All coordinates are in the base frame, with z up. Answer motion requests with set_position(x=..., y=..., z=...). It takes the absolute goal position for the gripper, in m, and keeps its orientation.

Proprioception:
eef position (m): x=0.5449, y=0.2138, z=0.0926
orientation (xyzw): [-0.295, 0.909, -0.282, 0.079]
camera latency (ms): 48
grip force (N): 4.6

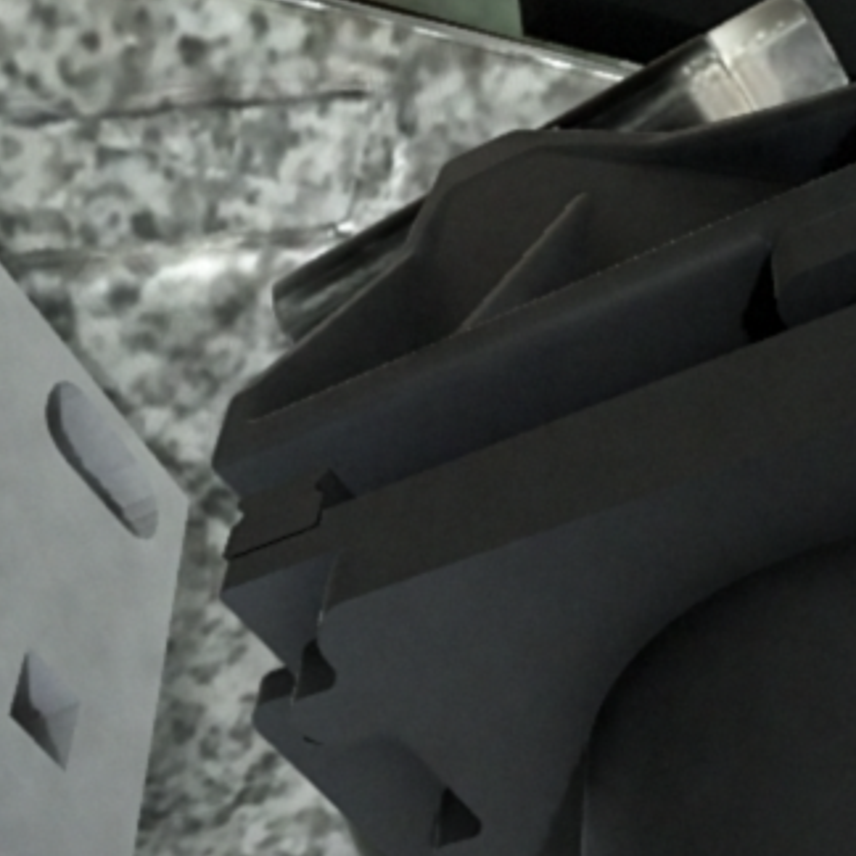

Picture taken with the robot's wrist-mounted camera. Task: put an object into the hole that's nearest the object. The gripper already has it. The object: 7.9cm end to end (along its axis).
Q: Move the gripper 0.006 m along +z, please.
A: set_position(x=0.5449, y=0.2138, z=0.0986)
